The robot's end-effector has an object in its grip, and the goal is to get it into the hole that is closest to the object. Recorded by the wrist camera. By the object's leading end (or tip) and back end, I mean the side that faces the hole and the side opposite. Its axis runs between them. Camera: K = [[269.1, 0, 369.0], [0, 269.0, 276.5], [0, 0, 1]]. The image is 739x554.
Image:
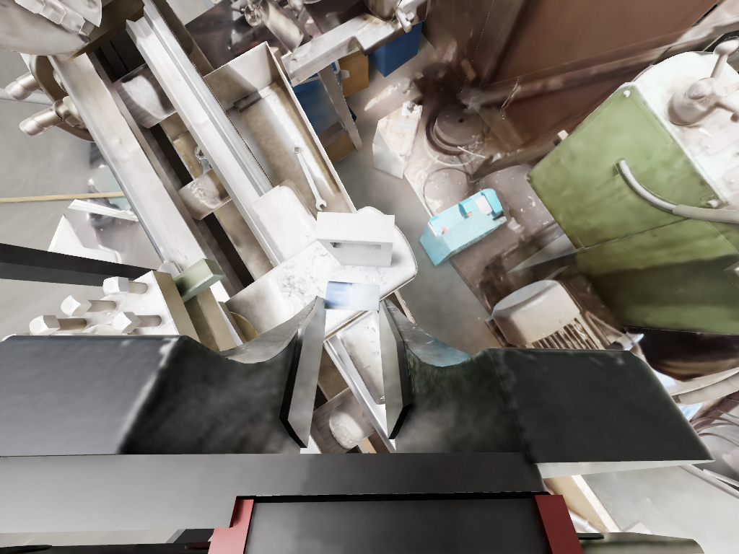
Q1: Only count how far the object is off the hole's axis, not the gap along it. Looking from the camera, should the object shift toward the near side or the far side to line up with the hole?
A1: Far side

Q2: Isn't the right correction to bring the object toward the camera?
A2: No
